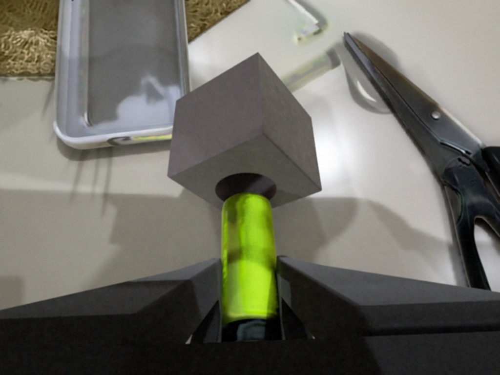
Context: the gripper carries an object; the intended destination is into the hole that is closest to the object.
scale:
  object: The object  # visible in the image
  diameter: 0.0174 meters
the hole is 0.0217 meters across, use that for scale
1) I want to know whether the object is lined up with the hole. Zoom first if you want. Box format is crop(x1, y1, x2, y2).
crop(120, 145, 350, 375)
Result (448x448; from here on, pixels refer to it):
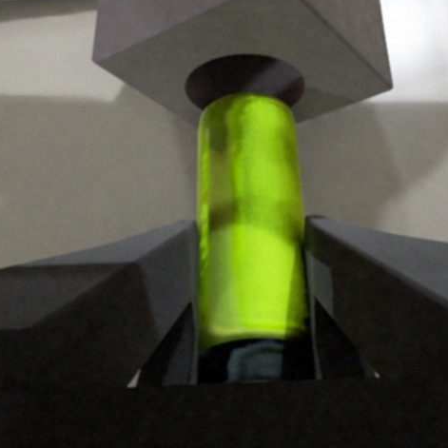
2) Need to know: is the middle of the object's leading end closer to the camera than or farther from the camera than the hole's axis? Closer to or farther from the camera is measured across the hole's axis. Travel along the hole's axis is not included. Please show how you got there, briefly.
Leading end at [246, 118], hole at [245, 88]
Gap along the axis ≈ 4.7 mm
Pushed straight in, it lands at [246, 96]
Its miss has a component of 7.7 px farther from the camera
Scale that way ≈ 2.95 px/mm
Offset = 7.7 / 2.95 = 2.6 mm
So: farther
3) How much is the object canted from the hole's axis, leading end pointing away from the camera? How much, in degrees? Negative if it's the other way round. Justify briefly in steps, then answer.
If it were straight, the object would be seen about 60° from end-on
It's seen about 53° from end-on
Its back end leans 60 - 53 = 7° closer to the camera, so its leading end points farther from the camera
So: +7
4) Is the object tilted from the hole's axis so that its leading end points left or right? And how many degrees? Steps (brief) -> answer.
Leading end at [246, 118]
30 mm back along its center line: [252, 275]
If it were straight, that would be at [250, 283]
The difference has a component of 2.0 px right
At about 6.42 px/mm, that's 2.0 / 6.42 = 0.3 mm
Its back end leans asin(0.3 / 30) = 1° that way, so its leading end points left
So: 1° left
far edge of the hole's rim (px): [245, 119]
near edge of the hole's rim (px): [244, 53]
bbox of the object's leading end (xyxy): [199, 88, 293, 145]
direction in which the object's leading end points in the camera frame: [-0.03, -0.77, 0.63]
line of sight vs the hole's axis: 57°
